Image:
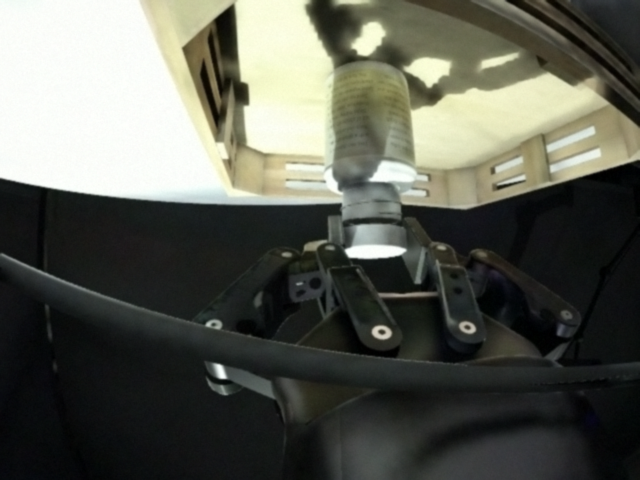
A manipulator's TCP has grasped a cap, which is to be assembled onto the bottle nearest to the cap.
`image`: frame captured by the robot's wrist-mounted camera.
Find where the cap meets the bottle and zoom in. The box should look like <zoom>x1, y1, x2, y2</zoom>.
<zoom>310, 170, 440, 300</zoom>
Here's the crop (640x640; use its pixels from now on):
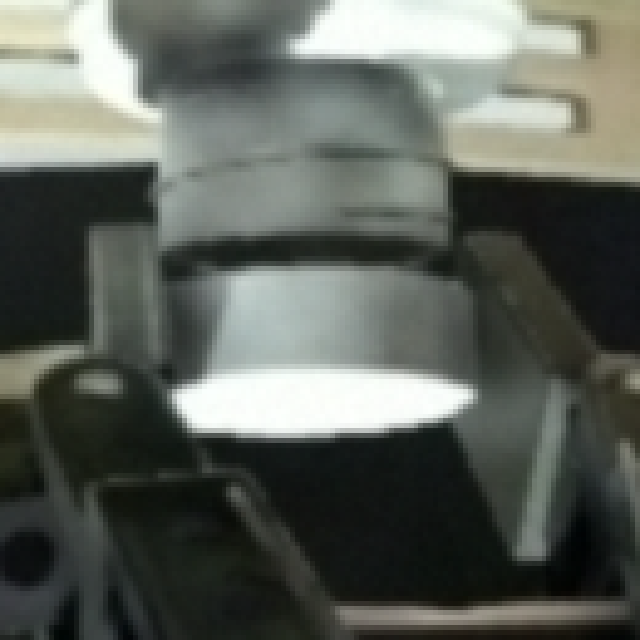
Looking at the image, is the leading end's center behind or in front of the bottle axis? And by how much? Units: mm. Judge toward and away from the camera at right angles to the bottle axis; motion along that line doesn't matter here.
Hard to tell from this view: probably between 12 mm in front and 5 mm behind. I'd look again from closer, or from another side.
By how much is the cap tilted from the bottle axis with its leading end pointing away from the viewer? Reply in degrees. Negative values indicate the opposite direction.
8
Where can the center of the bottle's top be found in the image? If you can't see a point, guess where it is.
[303, 255]
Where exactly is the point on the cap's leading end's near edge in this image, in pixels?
[302, 264]
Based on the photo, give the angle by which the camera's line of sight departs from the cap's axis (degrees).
76
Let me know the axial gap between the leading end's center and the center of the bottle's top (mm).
7
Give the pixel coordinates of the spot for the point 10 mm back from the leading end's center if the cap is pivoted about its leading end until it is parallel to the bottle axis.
[304, 397]
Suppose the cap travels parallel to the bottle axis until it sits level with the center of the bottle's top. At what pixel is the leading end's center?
[303, 249]
